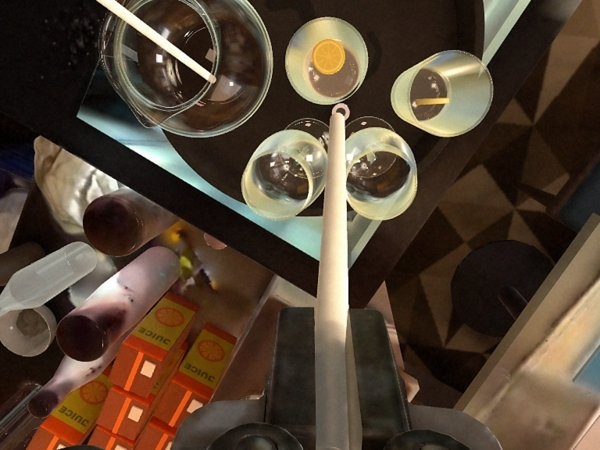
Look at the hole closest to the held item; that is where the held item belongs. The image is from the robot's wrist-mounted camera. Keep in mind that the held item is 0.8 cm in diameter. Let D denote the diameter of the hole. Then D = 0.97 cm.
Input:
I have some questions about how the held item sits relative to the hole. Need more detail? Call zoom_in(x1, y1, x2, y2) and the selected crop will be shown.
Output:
zoom_in(290, 70, 390, 170)
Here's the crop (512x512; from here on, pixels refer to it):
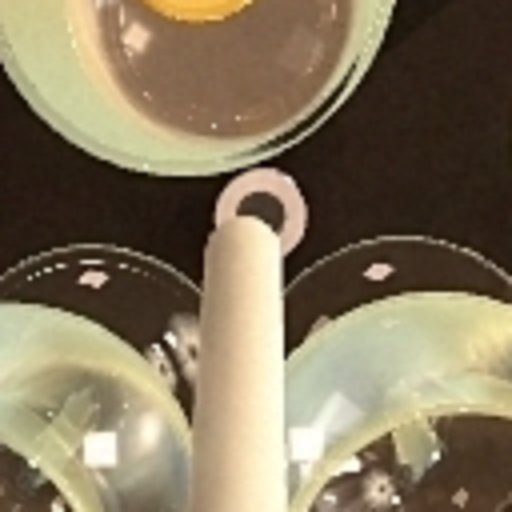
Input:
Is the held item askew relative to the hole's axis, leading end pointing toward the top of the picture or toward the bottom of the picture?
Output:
up
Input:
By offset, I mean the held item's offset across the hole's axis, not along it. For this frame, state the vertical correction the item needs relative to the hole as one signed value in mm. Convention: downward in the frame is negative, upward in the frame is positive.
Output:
-1.5 mm
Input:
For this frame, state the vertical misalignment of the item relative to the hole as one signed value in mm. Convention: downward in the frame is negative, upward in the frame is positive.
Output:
+1.5 mm
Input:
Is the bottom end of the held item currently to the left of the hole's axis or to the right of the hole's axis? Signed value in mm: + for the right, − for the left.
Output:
-0.6
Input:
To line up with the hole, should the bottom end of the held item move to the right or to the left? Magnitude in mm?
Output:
right, 0.6 mm
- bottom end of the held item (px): [243, 253]
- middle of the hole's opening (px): [260, 217]
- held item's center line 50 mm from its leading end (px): [238, 416]
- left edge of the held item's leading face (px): [205, 253]
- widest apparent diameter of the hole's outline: 53 px
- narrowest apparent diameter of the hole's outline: 50 px
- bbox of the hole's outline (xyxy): [234, 190, 286, 242]
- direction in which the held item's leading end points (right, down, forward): [0.08, -0.49, 0.87]
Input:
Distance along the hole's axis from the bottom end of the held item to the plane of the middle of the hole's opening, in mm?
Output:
Unclear when looking along the axis: probably 191 to 238 mm. A side view would settle it.
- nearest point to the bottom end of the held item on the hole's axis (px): [248, 268]
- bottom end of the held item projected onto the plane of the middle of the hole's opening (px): [257, 208]
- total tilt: 14.0°
